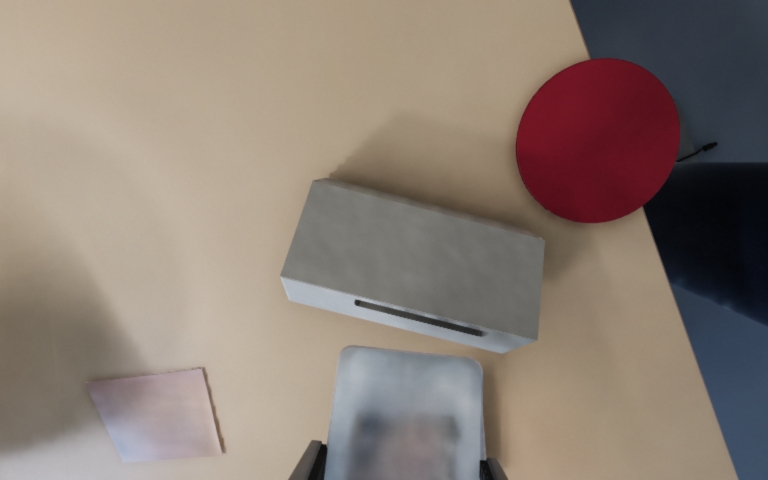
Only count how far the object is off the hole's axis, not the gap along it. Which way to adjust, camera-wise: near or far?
Far.
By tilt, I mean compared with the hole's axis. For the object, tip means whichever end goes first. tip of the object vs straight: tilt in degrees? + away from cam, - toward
-5°
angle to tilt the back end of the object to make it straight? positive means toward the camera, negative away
+5°
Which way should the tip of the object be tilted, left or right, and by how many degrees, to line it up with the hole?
Right, 7 degrees
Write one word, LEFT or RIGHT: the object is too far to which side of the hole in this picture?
LEFT
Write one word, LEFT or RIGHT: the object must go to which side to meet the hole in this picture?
RIGHT
